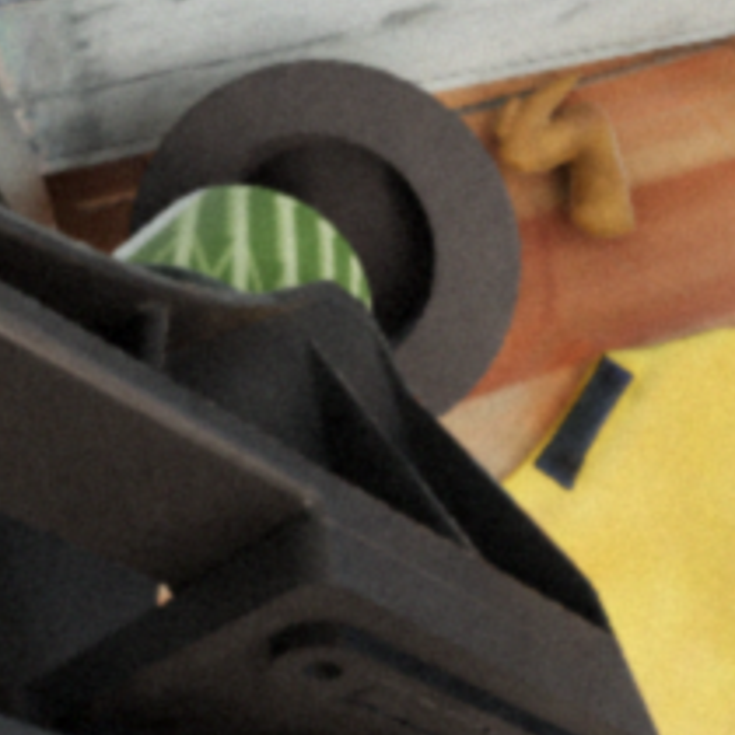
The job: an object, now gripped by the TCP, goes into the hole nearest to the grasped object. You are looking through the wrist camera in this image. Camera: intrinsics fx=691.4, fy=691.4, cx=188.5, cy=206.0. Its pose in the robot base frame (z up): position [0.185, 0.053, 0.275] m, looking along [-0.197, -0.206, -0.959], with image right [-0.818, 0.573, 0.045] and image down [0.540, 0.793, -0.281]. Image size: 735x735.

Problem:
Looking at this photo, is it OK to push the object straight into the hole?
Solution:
Not yet. Tilt the object's back end 17° toward the top of the picture, pivoting on its leading end. Move the object 12.7 mm right and 11.2 mm toward the top of the picture. Then guide it straight in.

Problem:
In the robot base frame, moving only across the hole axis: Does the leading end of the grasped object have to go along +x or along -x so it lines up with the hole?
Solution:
-x

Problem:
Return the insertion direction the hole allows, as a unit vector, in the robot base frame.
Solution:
[-0.48, 0.00, -0.88]

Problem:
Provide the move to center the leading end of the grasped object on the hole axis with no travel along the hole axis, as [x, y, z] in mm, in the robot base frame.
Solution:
[-14.8, -1.1, 8.2]

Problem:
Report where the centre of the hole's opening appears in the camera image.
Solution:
(304, 256)

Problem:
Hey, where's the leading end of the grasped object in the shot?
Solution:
(246, 301)

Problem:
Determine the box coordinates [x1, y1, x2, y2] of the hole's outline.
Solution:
[188, 132, 435, 379]

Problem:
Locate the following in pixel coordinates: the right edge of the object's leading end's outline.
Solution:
(371, 309)

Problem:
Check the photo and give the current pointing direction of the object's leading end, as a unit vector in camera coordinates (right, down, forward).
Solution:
[0.35, -0.31, 0.88]

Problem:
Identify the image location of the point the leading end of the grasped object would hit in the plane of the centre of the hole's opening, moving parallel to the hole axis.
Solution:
(260, 294)

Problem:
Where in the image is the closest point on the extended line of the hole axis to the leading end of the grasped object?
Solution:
(293, 261)
